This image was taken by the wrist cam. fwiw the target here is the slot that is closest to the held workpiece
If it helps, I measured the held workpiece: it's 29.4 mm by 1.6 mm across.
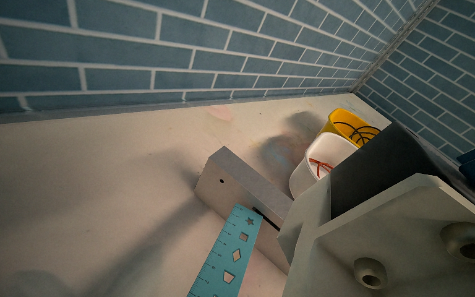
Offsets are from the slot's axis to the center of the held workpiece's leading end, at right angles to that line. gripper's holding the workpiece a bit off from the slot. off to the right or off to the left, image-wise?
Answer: to the left
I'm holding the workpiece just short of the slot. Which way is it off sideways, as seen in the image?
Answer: Left.
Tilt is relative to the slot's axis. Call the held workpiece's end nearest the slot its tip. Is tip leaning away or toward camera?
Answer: away
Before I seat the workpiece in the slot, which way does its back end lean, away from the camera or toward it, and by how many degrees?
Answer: Toward the camera, by 6.7 degrees.
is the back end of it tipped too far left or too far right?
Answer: right
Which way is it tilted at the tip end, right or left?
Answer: left
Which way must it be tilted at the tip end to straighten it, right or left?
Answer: right
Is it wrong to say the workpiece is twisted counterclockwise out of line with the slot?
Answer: No
